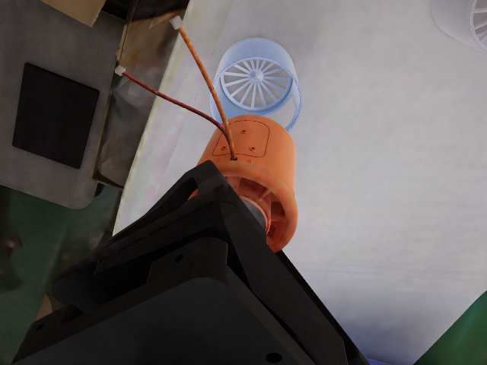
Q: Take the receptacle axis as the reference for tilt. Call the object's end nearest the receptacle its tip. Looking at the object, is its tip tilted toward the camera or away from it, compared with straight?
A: toward
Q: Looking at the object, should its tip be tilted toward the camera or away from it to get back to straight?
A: away
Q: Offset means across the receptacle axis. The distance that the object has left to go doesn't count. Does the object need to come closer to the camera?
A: Yes.
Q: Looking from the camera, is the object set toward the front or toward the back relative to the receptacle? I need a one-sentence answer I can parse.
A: It is set toward the back.
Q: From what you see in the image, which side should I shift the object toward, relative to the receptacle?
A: The right
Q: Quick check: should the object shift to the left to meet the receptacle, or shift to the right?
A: It should shift to the right.
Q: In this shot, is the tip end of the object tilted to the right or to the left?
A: It's tilted to the right.
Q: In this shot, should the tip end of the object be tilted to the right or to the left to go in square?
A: It should be tilted to the left.
